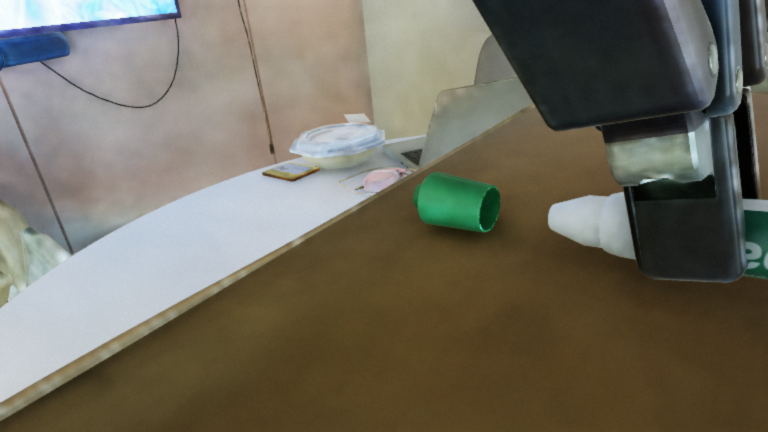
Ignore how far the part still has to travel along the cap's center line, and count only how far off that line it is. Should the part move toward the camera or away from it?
away
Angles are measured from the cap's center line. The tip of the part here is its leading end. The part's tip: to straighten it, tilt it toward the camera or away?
Toward, by 9°.
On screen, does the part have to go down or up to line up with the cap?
Down
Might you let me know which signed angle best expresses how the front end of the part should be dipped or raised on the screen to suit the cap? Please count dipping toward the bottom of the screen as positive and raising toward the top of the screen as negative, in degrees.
-4°
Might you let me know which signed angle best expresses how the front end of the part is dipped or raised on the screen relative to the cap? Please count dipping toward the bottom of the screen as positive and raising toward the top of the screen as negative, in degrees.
+4°
